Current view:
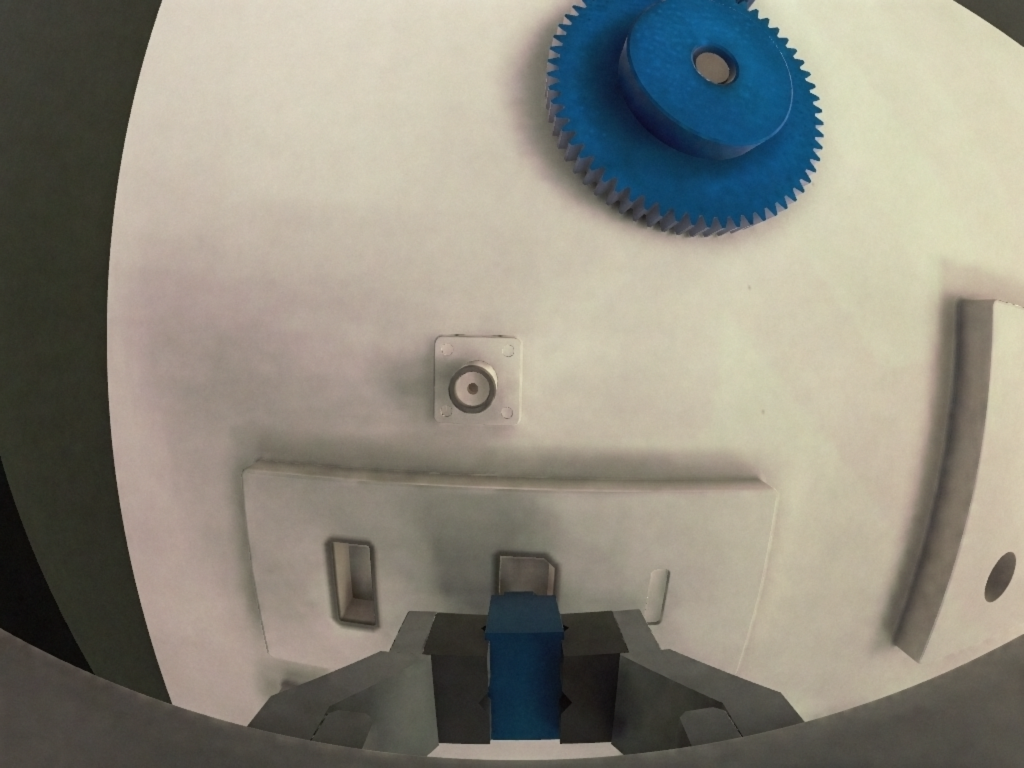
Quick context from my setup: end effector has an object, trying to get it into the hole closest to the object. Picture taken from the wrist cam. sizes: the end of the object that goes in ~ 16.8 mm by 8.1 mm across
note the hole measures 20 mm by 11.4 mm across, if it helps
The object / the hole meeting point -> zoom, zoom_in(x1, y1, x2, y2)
zoom_in(410, 500, 670, 760)
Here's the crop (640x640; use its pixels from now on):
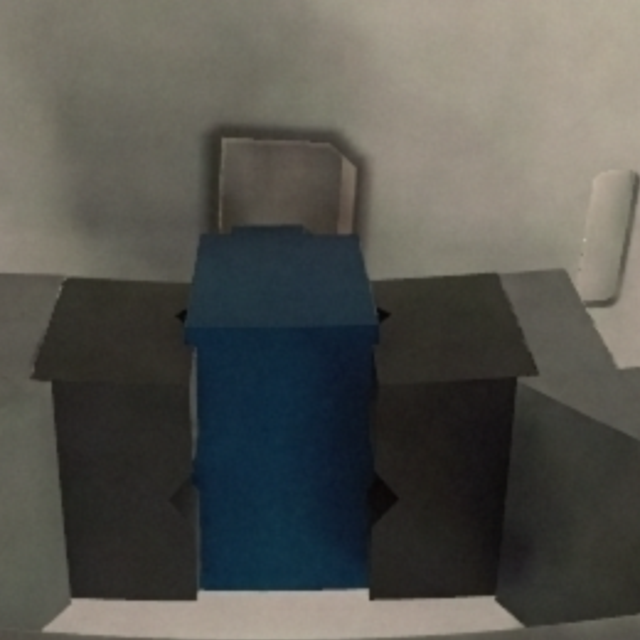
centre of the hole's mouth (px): [285, 243]
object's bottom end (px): [280, 315]
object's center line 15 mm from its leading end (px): [283, 395]
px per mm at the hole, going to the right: 11.8
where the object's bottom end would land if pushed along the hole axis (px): [280, 285]
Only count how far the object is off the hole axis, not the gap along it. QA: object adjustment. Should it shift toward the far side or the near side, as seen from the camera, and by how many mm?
Near side, 4 mm
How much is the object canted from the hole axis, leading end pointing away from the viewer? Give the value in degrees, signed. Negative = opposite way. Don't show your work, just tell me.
10
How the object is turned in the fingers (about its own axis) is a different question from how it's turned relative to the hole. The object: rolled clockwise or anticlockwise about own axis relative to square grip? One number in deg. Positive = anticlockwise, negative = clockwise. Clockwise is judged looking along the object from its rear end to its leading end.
1
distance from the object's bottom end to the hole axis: 4 mm
